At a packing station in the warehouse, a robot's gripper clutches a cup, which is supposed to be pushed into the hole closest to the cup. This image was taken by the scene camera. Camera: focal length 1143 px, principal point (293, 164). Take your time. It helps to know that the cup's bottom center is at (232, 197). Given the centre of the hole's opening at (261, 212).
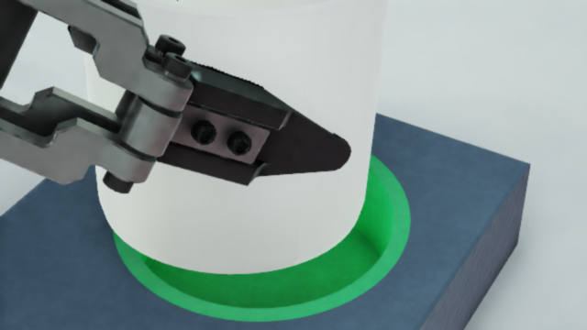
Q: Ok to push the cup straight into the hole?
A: No. Swing the cup's top 2.7° left and 6.4° closer to the camera, pivoting on its bottom. Move the cup 8 mm right and 6 mm farther from the camera. Then push it straight in.
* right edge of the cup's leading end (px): (360, 197)
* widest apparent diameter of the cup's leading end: 259 px
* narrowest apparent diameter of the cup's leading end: 145 px
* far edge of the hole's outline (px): (257, 132)
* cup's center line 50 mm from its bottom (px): (234, 42)
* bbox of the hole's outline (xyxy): [129, 132, 393, 308]
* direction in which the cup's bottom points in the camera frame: [-0.04, 0.84, 0.54]
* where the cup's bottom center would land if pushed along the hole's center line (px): (234, 227)
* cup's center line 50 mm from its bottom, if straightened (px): (225, 52)
